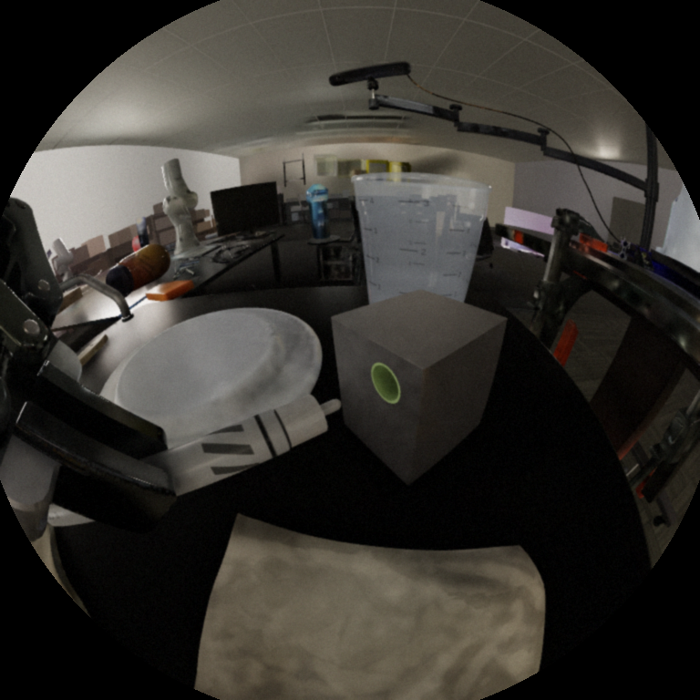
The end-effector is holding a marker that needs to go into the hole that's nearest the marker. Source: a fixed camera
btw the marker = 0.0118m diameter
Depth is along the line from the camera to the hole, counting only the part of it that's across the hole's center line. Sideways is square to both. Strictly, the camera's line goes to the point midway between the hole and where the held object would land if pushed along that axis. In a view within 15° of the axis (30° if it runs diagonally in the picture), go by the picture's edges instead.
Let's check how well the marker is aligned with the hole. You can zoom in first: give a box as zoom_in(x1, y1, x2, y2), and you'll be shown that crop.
zoom_in(160, 260, 430, 530)
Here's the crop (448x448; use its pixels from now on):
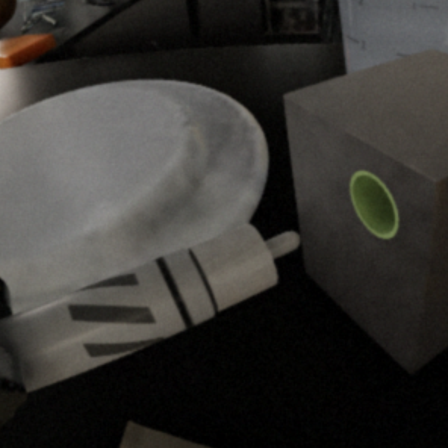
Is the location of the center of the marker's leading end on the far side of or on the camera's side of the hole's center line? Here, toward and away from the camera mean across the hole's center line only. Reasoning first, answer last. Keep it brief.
Leading end at (298, 236), hole at (373, 205)
Gap along the axis ≈ 17.4 mm
Pushed straight in, it lands at (377, 197)
Its miss has a component of 7.6 px towards the camera
Scale that way ≈ 2.76 px/mm
Offset = 7.6 / 2.76 = 2.8 mm
So: Camera's side
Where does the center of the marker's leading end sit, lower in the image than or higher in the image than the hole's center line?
Higher
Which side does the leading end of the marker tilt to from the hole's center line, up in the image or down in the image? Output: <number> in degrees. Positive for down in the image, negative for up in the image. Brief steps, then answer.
Leading end at (298, 236)
30 mm back along its center line: (131, 310)
If it were straight, that would be at (133, 313)
The difference has a component of 3.7 px up in the image
At about 6.6 px/mm, that's 3.7 / 6.6 = 0.6 mm
Its tail end leans asin(0.6 / 30) = 1° that way, so its leading end points down in the image
So: 1
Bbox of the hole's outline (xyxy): [352, 175, 395, 234]
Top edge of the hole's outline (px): (358, 176)
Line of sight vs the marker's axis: 70°
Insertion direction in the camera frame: [0.82, -0.34, 0.45]
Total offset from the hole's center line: 2.9 mm
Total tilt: 1°
